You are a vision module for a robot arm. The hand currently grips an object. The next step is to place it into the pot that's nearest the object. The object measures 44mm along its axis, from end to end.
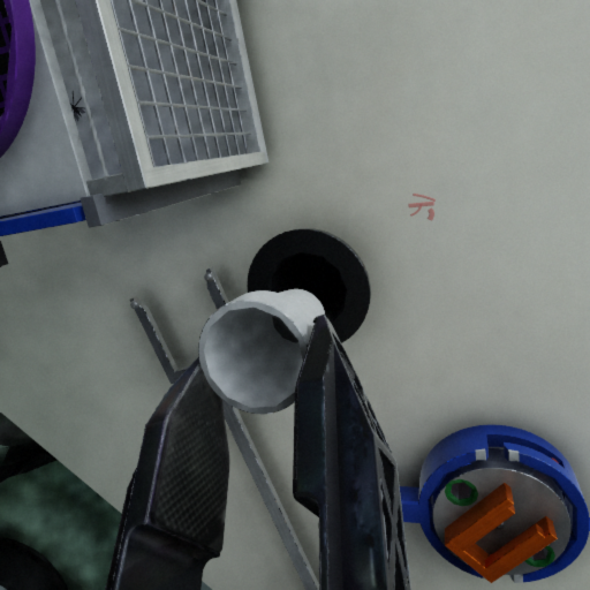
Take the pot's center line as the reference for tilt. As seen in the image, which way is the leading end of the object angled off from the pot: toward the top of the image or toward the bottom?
bottom

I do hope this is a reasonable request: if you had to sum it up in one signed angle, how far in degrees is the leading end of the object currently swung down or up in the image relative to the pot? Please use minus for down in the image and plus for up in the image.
-5°

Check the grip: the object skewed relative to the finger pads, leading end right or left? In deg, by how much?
Right, 1 degree

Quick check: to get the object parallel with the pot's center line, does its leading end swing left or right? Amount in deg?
Left, 1 degree

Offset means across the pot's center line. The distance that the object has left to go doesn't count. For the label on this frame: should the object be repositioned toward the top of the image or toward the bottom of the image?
Top

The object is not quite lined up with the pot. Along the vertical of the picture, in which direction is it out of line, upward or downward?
Downward

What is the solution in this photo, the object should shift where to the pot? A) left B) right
A
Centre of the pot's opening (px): (306, 292)
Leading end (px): (298, 316)
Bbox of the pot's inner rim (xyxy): [269, 254, 344, 328]
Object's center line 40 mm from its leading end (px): (257, 353)
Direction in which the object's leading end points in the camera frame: [0.29, -0.22, 0.93]
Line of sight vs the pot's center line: 23 degrees
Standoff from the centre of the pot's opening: 22.1 mm
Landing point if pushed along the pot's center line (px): (312, 297)
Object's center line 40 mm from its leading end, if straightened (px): (260, 365)
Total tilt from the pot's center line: 5 degrees
